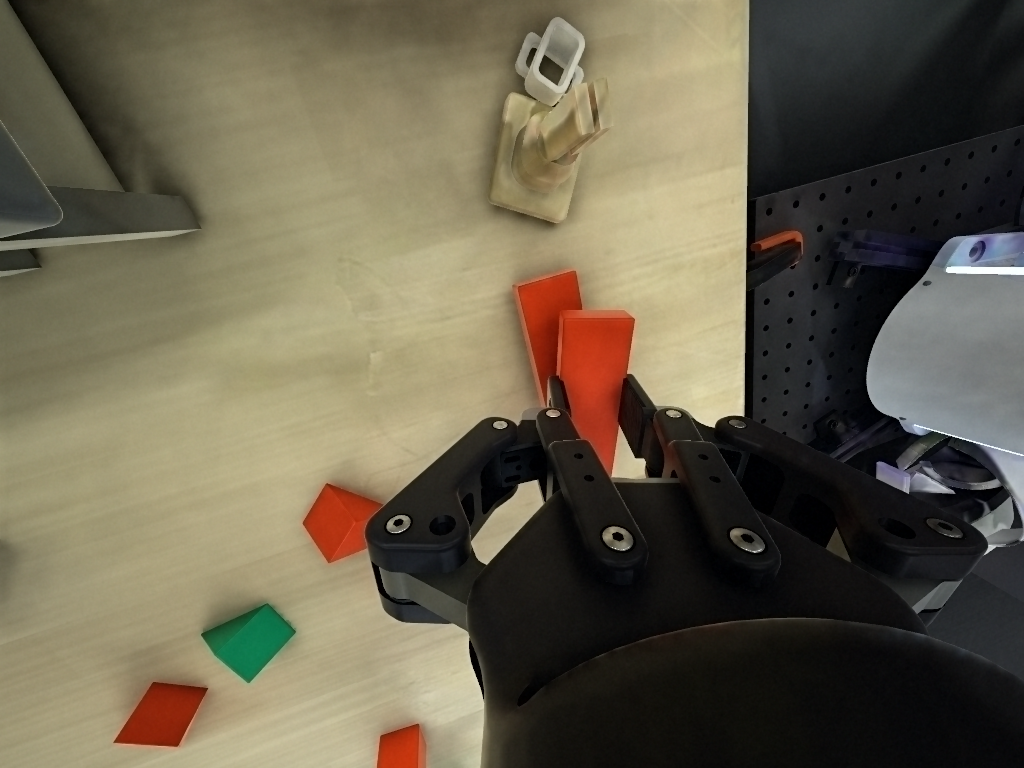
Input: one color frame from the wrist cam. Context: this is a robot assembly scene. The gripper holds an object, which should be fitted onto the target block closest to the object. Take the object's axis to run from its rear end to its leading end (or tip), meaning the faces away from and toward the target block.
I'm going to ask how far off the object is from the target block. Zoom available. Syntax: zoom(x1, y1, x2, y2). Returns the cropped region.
zoom(430, 170, 770, 510)
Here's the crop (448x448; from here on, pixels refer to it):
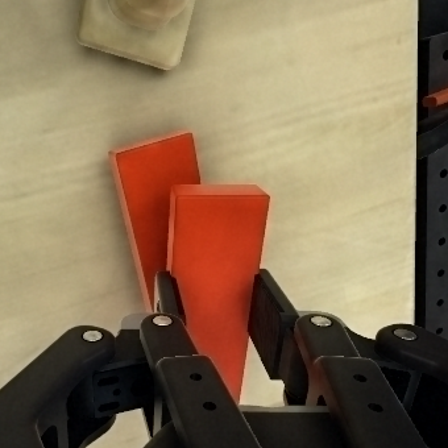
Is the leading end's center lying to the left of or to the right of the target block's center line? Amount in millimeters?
6 mm right
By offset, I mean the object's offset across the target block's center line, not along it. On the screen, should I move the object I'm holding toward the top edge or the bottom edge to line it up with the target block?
top
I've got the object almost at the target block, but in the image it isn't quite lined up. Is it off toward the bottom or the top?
bottom
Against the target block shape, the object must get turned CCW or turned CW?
CCW
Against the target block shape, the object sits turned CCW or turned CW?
CW
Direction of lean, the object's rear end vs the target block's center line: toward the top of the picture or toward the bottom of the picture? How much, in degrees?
6.4° down
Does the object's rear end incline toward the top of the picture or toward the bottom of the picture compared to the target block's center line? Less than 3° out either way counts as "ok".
down
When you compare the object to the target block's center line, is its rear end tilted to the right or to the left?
left
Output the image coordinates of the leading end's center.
(203, 299)
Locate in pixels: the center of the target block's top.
(177, 257)
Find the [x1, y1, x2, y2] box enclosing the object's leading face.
[159, 183, 258, 392]
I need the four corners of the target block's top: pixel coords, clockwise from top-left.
(114, 153), (194, 130), (230, 342), (164, 364)
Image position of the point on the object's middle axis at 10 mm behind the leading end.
(208, 312)
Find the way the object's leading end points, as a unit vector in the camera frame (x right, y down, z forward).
[0.00, -0.44, 0.90]
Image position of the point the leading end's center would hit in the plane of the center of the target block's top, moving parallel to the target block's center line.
(191, 288)
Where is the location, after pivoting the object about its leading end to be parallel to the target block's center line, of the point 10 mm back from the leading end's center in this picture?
(214, 309)
